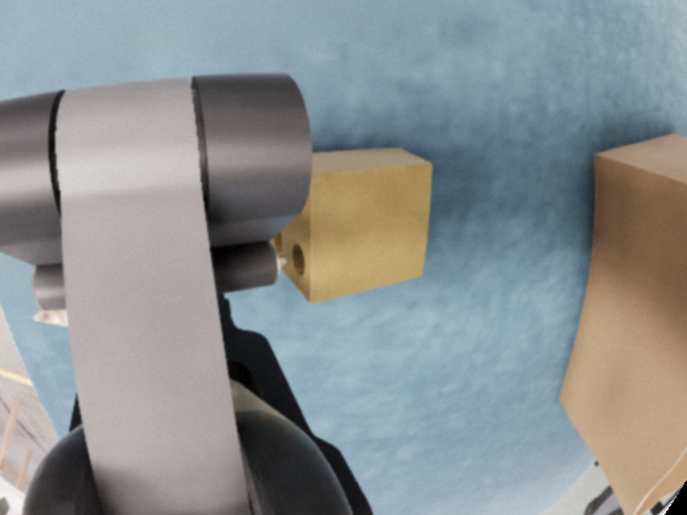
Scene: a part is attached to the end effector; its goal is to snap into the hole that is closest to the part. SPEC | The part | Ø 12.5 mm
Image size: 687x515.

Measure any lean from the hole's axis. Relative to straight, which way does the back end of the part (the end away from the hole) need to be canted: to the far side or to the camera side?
Far side
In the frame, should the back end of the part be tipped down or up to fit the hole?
up
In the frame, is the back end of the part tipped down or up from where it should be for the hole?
down
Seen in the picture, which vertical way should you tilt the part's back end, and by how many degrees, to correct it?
Up, 5°
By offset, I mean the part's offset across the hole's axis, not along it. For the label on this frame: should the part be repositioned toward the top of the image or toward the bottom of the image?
Bottom
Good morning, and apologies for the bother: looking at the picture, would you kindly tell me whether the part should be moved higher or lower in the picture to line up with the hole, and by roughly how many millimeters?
Lower, by 0.9 mm
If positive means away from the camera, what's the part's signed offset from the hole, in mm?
-2.5 mm
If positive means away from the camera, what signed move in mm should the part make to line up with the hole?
+2.5 mm
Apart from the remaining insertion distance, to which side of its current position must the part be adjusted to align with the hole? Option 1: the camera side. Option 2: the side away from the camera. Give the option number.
2
